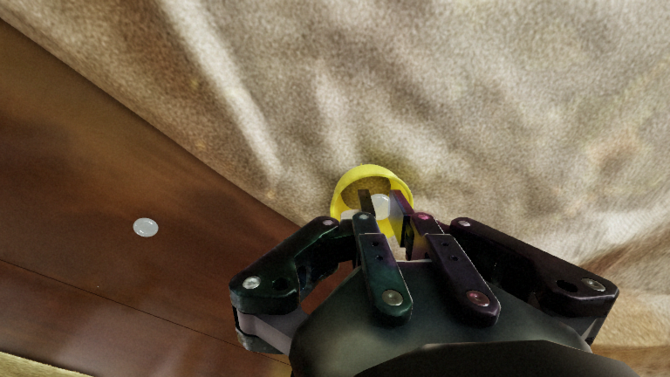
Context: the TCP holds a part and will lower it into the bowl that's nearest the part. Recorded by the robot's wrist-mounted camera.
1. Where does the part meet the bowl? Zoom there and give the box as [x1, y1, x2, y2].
[290, 110, 450, 270]
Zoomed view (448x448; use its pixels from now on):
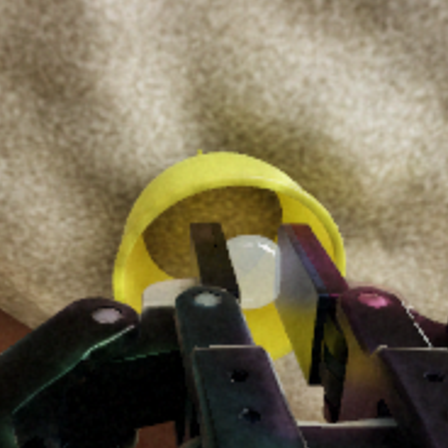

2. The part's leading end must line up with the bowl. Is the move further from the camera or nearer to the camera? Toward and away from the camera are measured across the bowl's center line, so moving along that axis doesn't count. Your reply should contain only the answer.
further

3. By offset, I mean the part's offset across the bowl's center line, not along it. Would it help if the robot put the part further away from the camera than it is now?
Yes

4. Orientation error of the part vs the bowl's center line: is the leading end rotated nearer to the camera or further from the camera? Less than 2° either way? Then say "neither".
further

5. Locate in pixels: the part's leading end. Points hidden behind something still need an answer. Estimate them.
(245, 266)

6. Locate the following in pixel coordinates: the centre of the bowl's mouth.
(229, 282)

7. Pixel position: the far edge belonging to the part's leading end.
(255, 297)

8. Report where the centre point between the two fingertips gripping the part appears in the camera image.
(247, 261)

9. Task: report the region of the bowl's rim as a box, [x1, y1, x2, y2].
[123, 186, 335, 365]

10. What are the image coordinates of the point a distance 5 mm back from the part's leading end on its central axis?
(249, 275)

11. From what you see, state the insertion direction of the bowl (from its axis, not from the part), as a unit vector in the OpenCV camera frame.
[-0.04, -0.48, 0.88]

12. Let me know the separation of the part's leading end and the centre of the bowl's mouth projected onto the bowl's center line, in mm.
2

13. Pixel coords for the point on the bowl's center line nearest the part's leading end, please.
(231, 288)

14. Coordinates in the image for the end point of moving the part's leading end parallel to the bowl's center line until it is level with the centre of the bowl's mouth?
(243, 261)

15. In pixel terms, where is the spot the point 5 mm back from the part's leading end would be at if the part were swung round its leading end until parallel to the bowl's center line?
(249, 277)
